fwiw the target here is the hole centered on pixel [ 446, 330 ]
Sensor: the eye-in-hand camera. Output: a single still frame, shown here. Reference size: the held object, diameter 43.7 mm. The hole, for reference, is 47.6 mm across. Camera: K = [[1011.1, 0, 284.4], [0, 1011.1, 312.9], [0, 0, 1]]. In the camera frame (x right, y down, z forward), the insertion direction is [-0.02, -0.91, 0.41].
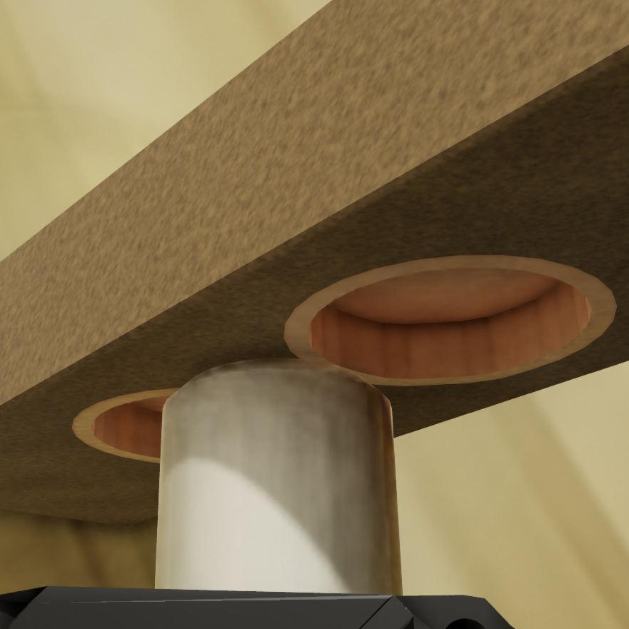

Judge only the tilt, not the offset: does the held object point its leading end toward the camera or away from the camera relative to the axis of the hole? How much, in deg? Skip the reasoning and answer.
Away, 1 degree
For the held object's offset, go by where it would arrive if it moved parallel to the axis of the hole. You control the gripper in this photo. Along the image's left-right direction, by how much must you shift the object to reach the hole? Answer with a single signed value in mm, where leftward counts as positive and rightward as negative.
-31.4 mm
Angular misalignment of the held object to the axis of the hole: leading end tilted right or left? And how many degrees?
Right, 1 degree
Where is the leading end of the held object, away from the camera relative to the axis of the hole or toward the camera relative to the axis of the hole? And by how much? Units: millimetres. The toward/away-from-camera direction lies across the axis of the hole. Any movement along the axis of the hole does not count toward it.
Away, 23.9 mm
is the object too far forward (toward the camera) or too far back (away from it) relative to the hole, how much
too far back, 23.9 mm
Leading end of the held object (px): [277, 393]
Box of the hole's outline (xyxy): [307, 267, 590, 378]
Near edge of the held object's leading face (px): [267, 354]
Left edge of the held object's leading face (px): [177, 397]
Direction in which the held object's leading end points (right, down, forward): [-0.01, -0.91, 0.42]
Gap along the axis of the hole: 1.4 mm
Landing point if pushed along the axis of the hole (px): [277, 386]
